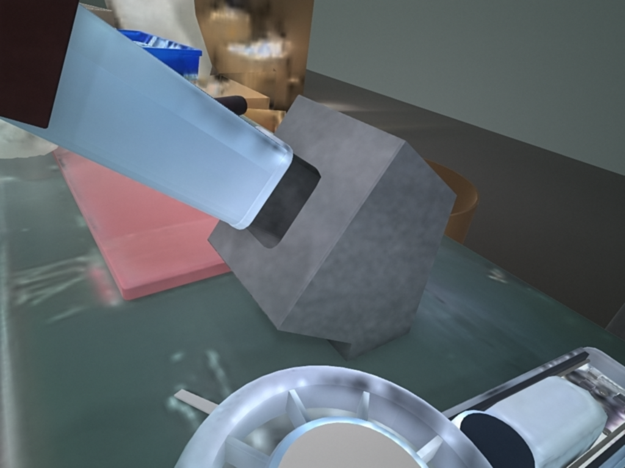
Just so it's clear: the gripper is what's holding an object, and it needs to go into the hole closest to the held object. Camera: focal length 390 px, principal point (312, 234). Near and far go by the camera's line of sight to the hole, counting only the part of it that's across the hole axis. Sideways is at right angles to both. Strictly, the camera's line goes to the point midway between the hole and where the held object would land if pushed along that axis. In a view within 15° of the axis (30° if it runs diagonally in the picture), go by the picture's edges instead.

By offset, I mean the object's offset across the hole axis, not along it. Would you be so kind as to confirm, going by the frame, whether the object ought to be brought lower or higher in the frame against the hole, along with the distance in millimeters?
Lower, 1.7 mm
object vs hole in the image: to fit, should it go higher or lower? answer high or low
low
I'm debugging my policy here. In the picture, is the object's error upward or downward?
Upward
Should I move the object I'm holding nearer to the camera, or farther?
I should move it nearer.
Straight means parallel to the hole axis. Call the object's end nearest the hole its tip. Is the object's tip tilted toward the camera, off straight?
Yes.
